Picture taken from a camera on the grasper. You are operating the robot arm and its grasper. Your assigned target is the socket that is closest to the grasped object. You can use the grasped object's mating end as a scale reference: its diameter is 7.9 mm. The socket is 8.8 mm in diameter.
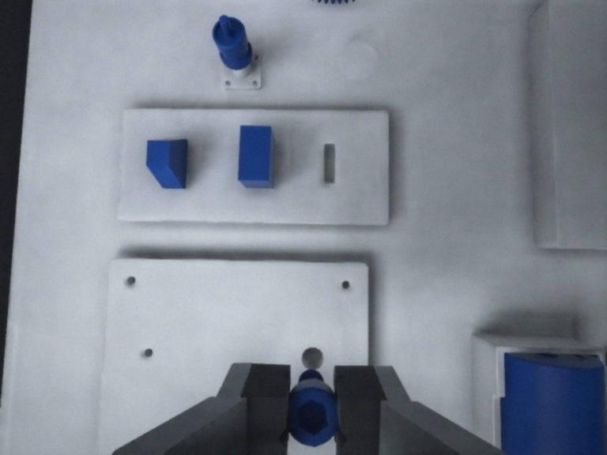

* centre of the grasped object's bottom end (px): (310, 382)
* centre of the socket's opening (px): (312, 358)
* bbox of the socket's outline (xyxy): [302, 347, 323, 369]
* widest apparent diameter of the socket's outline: 22 px
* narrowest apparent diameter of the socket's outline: 21 px
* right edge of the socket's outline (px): (323, 358)
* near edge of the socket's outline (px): (312, 347)
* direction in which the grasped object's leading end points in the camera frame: [0.01, 0.19, 0.98]
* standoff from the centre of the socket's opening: 32.8 mm
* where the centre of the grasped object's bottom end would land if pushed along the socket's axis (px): (310, 349)

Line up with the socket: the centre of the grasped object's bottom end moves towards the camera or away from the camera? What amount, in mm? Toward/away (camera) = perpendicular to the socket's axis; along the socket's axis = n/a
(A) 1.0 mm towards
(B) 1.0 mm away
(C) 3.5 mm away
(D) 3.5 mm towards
C

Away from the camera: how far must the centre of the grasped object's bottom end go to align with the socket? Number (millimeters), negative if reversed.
3.5

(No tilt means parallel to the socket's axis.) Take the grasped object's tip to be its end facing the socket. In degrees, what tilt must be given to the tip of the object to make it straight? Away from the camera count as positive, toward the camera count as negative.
-7°

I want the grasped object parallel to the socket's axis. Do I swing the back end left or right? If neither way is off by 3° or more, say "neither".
neither
